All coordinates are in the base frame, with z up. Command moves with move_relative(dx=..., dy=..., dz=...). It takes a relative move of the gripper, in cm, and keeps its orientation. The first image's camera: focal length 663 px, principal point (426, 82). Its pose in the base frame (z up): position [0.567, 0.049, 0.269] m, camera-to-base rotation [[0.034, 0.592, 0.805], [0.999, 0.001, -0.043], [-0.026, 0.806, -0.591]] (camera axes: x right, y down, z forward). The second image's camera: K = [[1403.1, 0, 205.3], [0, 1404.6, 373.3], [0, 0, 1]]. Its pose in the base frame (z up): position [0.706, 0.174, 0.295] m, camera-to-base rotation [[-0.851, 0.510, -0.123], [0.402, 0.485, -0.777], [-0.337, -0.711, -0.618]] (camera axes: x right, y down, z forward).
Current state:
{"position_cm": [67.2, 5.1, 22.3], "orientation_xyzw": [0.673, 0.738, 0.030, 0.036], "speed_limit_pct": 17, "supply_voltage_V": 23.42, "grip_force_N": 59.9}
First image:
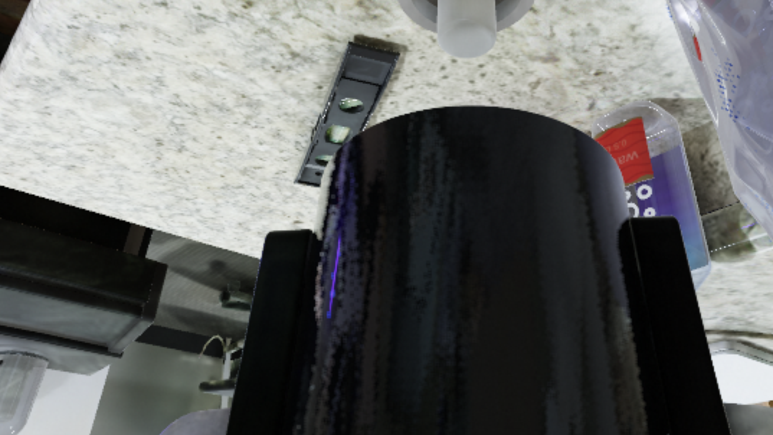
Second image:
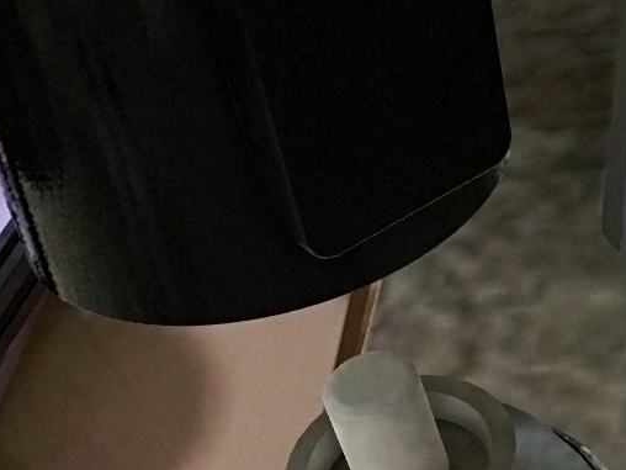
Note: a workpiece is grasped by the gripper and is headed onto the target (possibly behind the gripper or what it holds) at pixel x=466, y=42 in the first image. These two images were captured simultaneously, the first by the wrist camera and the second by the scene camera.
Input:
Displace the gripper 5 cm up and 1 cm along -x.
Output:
move_relative(dx=-1.0, dy=0.0, dz=5.0)
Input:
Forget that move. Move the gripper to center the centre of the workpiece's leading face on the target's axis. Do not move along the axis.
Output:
move_relative(dx=-0.3, dy=0.0, dz=0.0)
